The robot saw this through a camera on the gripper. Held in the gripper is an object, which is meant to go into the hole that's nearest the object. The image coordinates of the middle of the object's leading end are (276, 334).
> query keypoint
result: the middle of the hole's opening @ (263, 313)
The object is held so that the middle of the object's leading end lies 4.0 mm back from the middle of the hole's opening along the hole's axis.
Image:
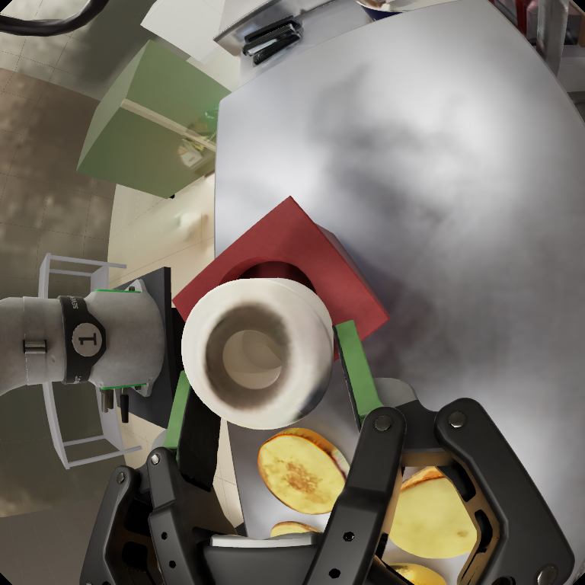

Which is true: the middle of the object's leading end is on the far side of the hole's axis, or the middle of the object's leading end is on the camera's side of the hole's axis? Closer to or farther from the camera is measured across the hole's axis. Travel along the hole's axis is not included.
camera's side
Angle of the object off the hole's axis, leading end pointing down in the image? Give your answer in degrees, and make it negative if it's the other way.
-5
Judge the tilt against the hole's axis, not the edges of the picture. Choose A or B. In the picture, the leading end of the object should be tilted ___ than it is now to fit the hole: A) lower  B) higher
A
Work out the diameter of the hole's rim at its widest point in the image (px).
113 px
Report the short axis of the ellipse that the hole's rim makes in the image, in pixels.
107 px
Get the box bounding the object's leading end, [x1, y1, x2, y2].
[224, 277, 333, 386]
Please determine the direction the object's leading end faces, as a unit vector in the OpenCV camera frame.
[0.14, -0.06, 0.99]
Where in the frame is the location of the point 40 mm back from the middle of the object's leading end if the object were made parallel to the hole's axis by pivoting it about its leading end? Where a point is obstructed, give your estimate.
(250, 347)
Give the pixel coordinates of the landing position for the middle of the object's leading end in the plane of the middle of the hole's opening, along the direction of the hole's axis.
(278, 333)
